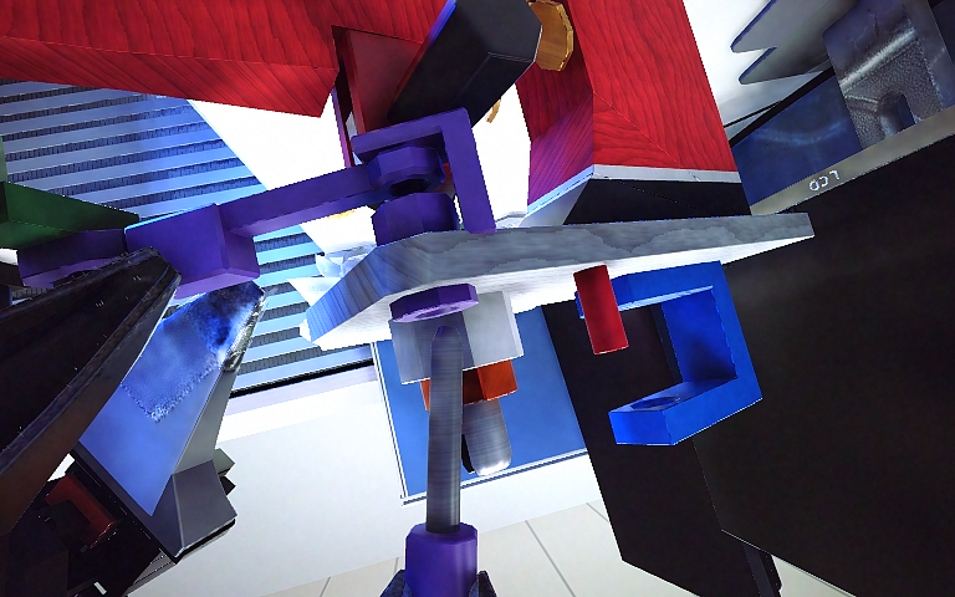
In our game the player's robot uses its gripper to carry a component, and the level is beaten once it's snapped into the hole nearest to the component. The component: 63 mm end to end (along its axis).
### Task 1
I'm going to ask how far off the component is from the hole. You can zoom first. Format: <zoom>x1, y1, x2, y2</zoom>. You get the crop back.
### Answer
<zoom>350, 250, 570, 470</zoom>
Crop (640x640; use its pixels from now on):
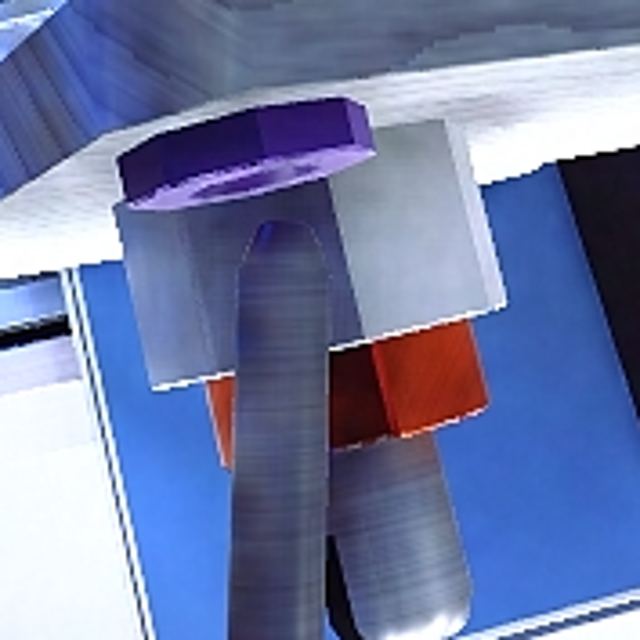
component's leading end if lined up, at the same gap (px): (264, 227)
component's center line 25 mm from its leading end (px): (277, 566)
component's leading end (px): (285, 223)
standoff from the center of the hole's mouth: 3.6 mm
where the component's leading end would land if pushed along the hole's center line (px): (274, 177)
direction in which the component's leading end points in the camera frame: [0.01, -0.98, 0.20]
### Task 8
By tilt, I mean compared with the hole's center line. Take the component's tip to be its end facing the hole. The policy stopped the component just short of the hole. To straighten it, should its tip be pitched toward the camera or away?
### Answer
Its tip should be pitched toward the camera.
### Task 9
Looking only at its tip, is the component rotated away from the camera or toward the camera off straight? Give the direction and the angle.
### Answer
Away from the camera, 3.5°
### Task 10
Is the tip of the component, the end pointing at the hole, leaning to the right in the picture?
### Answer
Yes
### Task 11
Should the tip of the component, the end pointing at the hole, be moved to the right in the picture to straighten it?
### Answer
No
